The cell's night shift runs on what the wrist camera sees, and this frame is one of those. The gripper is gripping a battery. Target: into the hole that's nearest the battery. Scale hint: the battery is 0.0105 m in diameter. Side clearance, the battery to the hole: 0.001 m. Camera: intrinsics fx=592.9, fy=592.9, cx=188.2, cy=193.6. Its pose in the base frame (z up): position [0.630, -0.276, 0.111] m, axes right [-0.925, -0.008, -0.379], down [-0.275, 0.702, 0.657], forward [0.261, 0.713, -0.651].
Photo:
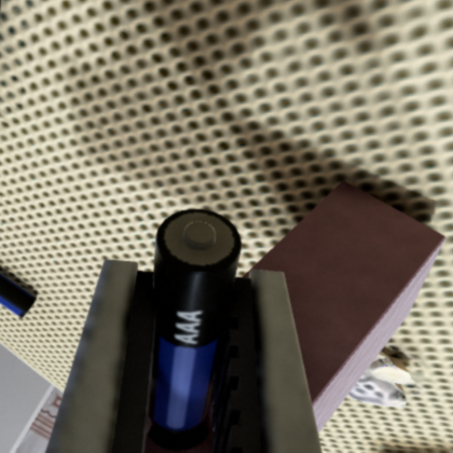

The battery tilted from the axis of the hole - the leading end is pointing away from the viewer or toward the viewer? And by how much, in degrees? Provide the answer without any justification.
Toward, 1.5 degrees
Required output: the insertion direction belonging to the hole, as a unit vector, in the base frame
[0.00, 1.00, 0.00]
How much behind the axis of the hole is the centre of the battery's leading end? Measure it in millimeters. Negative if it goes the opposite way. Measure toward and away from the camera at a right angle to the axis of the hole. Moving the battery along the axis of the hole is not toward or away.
0.1
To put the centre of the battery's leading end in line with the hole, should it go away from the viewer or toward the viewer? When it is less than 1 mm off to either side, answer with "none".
none
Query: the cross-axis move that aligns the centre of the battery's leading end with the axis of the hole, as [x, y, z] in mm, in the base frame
[-0.3, 0.0, 0.0]
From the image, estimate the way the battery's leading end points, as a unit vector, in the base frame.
[0.05, 1.00, 0.05]
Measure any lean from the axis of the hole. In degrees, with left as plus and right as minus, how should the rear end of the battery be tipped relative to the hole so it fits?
+4.0°
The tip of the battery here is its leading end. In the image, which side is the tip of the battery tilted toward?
Left
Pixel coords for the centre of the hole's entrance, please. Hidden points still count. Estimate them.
(178, 414)
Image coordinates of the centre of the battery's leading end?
(176, 406)
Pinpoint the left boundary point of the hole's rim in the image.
(142, 415)
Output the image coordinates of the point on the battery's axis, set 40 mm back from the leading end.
(196, 255)
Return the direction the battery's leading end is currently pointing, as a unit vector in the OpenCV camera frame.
[-0.08, 0.72, 0.69]
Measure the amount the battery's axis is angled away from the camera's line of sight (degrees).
26.6 degrees
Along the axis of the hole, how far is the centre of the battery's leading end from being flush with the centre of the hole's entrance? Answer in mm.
2.9 mm
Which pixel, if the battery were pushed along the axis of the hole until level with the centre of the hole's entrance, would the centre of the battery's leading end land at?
(176, 413)
